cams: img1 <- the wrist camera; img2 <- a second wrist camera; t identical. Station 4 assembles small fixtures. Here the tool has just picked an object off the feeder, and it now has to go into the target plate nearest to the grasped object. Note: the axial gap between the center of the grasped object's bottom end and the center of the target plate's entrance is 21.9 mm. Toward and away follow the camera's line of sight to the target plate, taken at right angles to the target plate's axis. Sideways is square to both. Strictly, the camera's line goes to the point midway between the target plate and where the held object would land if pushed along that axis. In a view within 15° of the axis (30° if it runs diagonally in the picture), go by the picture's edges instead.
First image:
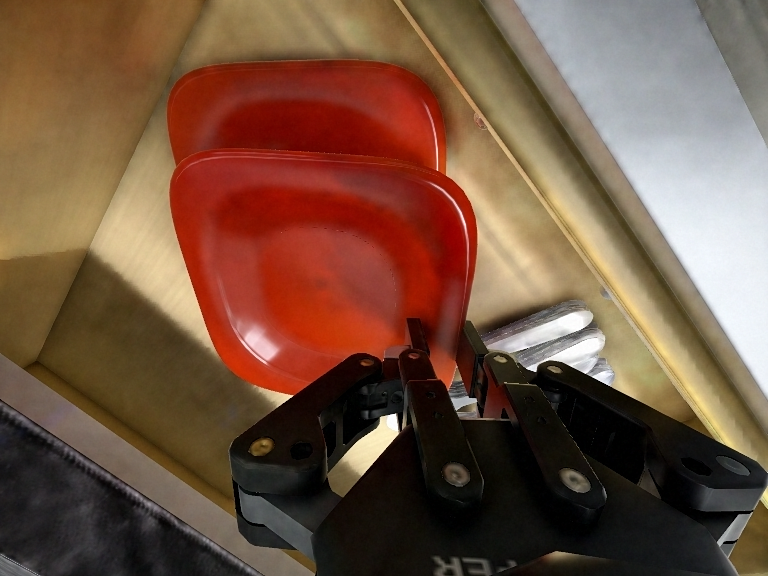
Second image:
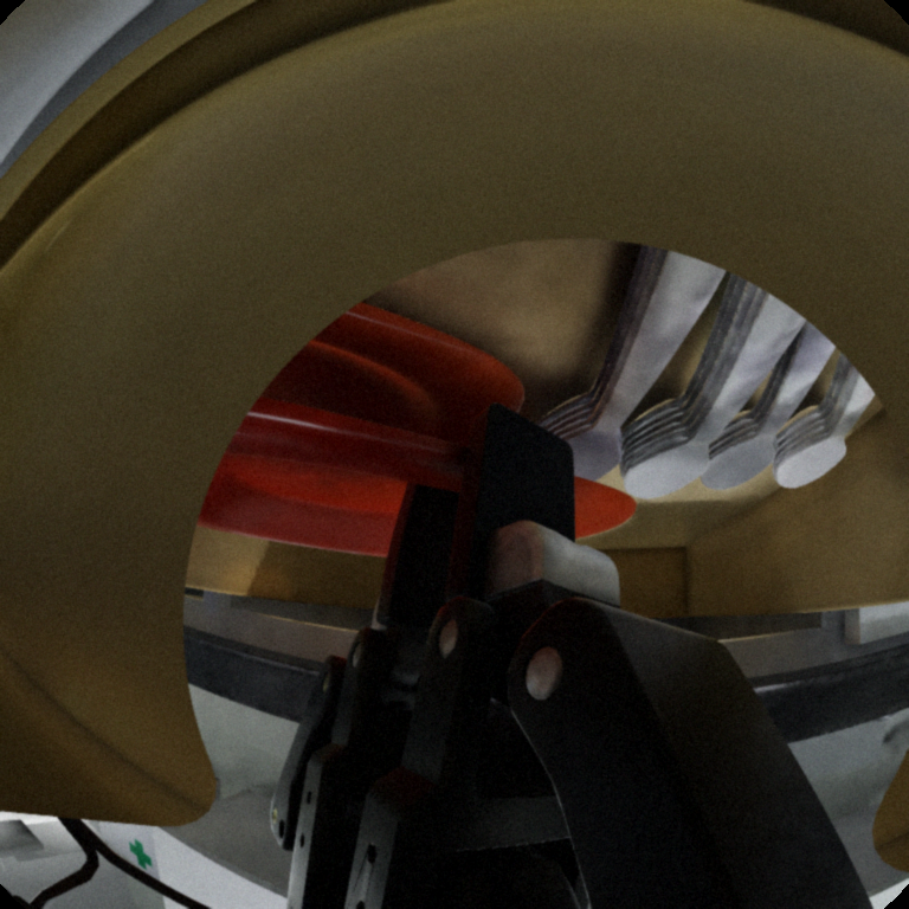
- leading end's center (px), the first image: [327, 293]
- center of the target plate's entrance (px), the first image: [303, 225]
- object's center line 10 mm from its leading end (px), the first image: [320, 303]
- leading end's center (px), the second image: [347, 481]
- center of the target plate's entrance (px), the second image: [265, 421]
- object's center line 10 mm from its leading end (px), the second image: [344, 510]
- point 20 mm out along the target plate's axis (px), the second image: [254, 471]
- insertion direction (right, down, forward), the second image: [0.07, -0.94, 0.35]
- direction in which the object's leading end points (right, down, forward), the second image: [0.04, -0.94, 0.35]
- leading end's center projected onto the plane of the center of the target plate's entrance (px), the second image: [356, 422]
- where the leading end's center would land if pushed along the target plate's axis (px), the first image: [340, 276]
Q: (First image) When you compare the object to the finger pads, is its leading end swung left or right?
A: right
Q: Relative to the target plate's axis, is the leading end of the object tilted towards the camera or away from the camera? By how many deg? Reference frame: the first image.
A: 0.5° towards
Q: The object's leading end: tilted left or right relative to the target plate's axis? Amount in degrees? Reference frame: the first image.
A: 1.5° left
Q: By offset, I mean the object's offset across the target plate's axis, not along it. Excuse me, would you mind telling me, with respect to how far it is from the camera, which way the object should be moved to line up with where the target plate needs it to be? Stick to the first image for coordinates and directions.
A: Nearer the camera
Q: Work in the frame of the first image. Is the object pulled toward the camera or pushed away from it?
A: pushed
